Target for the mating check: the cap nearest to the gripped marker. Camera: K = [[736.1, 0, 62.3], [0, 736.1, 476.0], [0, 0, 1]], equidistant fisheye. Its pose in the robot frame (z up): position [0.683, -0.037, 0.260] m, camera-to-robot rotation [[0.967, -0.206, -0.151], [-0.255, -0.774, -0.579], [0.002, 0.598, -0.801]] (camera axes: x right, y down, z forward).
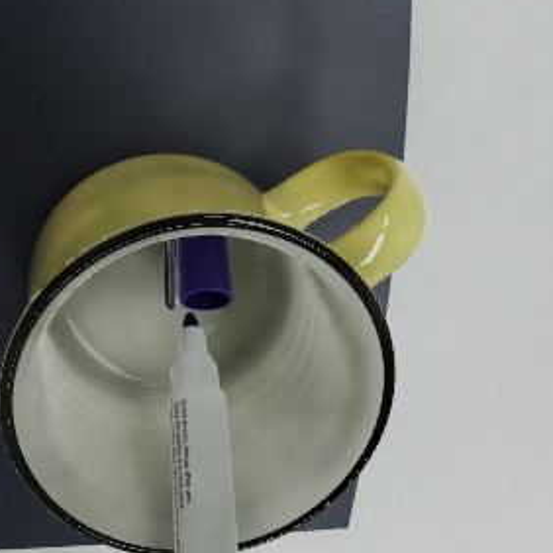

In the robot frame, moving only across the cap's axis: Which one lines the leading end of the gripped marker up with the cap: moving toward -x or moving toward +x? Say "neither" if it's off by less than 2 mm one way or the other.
+x
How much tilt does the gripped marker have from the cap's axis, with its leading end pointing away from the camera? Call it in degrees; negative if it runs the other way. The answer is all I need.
15
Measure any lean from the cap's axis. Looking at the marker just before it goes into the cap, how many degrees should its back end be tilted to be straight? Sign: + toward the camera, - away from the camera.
-15°
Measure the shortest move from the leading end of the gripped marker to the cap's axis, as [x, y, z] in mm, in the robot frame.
[5.0, -2.8, -1.3]
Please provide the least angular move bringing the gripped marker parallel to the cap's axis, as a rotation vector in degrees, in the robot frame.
[15, -3, 1]
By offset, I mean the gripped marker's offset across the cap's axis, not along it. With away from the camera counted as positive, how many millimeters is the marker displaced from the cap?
-3.0 mm
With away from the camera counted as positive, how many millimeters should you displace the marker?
3.0 mm
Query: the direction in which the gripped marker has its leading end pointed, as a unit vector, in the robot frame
[0.14, 0.44, -0.89]
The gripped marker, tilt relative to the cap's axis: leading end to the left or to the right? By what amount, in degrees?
left, 2 degrees
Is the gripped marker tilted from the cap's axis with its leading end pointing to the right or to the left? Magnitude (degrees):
left, 2 degrees
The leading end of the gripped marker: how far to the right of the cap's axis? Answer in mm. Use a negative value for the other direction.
-5.1
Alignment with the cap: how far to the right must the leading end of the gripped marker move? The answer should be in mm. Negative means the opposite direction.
5.1
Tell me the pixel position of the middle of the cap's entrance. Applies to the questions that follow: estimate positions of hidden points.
(206, 300)
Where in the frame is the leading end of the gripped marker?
(189, 312)
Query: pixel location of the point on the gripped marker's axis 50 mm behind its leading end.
(202, 473)
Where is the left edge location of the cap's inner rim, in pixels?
(183, 301)
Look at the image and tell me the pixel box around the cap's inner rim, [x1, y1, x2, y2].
[183, 290, 229, 309]
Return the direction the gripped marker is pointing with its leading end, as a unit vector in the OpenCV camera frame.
[0.03, -0.90, 0.44]
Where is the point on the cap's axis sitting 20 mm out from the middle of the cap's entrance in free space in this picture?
(210, 366)
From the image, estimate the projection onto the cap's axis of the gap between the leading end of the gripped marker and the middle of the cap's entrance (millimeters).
4.9 mm
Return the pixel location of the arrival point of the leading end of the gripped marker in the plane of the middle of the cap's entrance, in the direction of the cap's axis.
(188, 297)
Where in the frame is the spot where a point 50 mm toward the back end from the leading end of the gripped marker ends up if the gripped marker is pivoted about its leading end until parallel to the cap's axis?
(197, 489)
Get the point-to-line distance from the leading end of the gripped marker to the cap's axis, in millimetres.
5.9 mm
